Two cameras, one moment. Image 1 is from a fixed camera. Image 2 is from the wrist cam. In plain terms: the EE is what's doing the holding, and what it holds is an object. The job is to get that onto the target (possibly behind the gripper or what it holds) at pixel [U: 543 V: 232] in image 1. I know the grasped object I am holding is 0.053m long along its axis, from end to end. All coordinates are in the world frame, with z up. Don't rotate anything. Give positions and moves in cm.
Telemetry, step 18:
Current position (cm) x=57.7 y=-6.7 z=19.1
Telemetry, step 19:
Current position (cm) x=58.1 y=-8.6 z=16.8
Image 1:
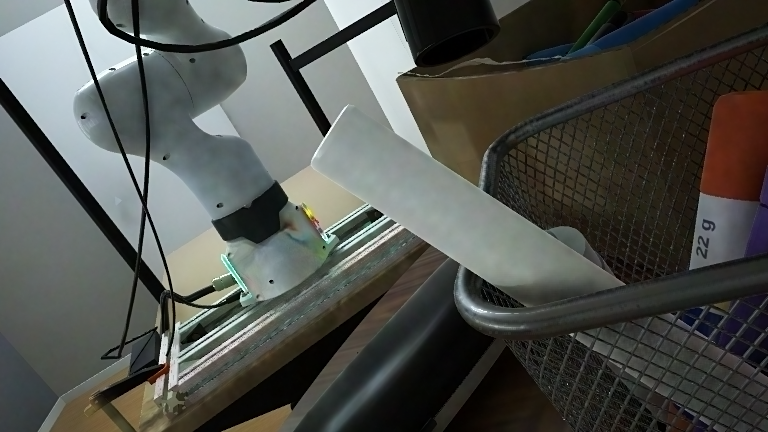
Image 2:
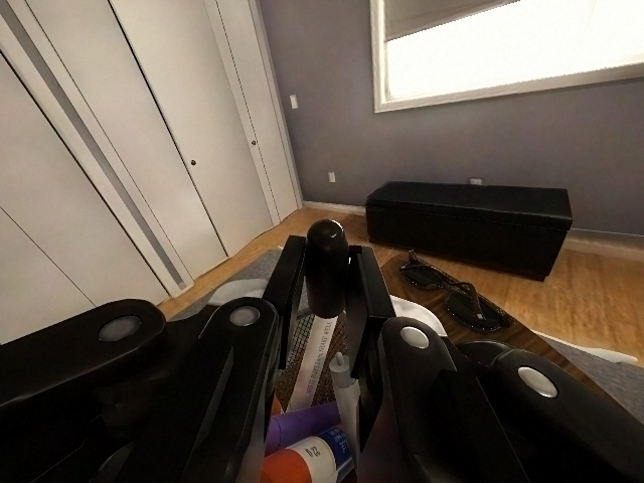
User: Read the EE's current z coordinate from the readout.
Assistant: 16.8 cm
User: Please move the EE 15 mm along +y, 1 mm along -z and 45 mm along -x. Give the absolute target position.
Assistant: x=53.6 y=-7.1 z=16.7
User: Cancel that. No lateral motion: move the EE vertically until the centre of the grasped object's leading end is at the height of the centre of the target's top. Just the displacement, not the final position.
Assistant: x=0.0 y=0.0 z=-4.5
